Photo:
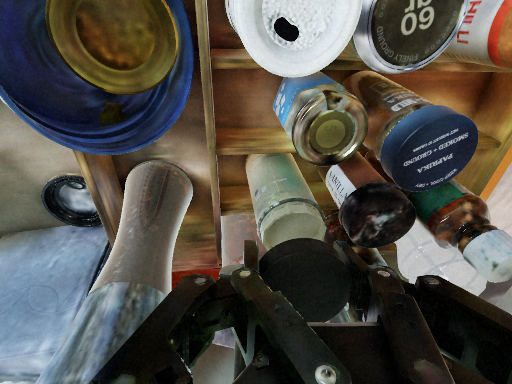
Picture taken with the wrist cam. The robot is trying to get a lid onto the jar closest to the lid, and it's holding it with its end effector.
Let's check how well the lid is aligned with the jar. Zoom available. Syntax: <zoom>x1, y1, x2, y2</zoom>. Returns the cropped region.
<zoom>200, 160, 370, 330</zoom>
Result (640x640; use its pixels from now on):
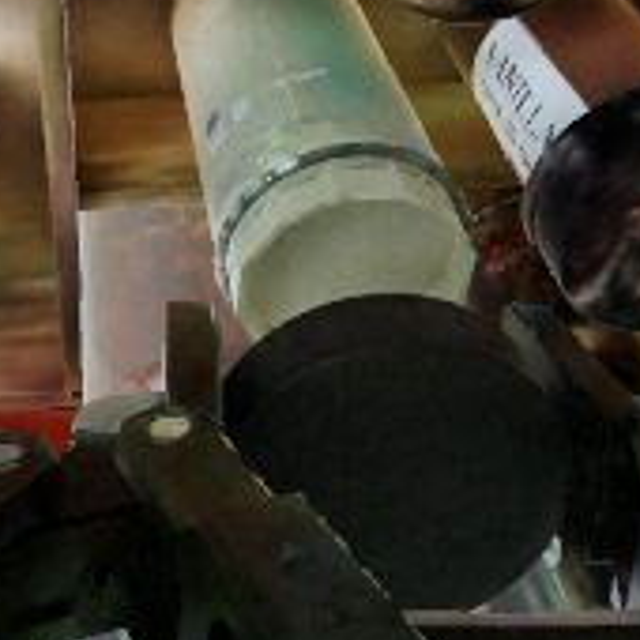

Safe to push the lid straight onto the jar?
No. Tilt the lid's rear end 13.7 degrees farther from the camera, pivoting on its leading end. Move the lid 5.1 mm right and 8.5 mm farther from the camera. Then slide it straight on.
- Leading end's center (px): [374, 441]
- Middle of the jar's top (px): [355, 286]
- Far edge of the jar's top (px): [380, 362]
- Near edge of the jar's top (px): [327, 198]
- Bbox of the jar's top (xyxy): [236, 192, 473, 368]
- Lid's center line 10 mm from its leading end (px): [389, 490]
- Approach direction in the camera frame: [-0.13, -0.57, 0.81]
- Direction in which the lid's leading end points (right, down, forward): [-0.06, -0.37, 0.93]
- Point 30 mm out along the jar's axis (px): [403, 421]
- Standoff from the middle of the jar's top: 37.9 mm
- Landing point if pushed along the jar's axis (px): [317, 262]
